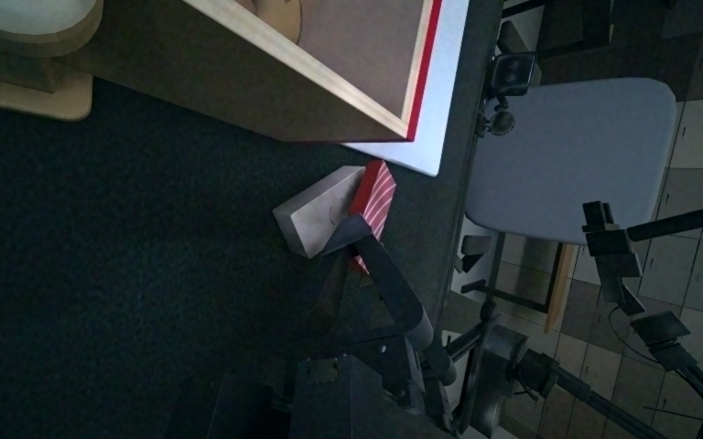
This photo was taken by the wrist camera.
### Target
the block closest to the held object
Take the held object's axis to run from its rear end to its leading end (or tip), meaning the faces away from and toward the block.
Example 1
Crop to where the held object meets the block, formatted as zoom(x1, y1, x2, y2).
zoom(230, 110, 450, 330)
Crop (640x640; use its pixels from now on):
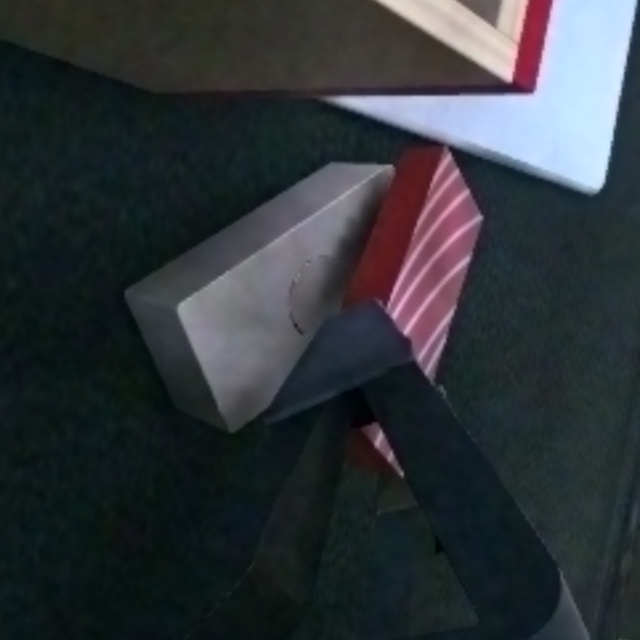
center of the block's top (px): (319, 294)
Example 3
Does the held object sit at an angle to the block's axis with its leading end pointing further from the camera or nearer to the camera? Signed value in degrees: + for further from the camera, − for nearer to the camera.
-10
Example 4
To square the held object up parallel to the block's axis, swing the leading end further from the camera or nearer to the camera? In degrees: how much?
further, 10°
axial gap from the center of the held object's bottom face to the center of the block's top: 1.77 cm
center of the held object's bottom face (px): (383, 298)
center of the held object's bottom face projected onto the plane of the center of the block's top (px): (330, 288)
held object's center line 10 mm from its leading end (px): (423, 296)
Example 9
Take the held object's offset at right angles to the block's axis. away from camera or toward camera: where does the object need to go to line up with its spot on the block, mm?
toward camera, 3.1 mm
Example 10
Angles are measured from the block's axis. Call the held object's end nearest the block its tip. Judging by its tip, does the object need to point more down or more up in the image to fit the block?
up
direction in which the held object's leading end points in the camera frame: [-0.84, 0.05, 0.54]
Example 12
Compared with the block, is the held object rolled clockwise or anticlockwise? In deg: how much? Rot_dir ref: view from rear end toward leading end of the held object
anticlockwise, 20°
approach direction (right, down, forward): [-0.70, -0.16, 0.69]
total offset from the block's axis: 0.36 cm
